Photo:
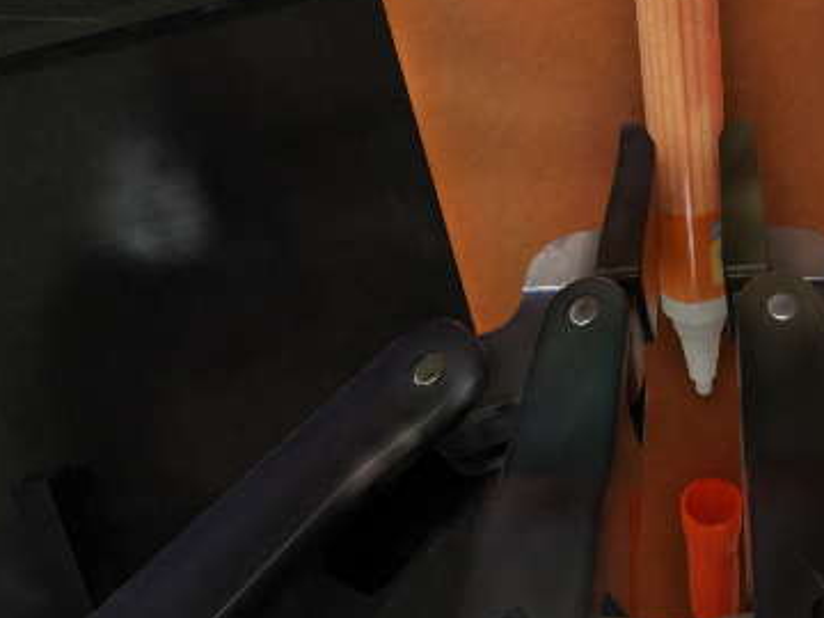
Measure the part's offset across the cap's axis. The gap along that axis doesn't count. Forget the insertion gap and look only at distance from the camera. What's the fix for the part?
Move it away from the camera.
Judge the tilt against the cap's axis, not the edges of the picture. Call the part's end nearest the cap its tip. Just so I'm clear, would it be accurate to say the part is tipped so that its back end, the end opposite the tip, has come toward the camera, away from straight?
Yes
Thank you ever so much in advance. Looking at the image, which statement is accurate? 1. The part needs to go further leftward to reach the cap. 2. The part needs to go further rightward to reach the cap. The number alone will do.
2
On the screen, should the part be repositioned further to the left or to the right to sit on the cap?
It should be repositioned further to the right.
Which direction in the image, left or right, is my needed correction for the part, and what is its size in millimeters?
Right, 0.9 mm
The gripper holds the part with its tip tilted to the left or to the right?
The tip is tilted to the right.
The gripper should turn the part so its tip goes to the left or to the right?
So the tip goes to the left.
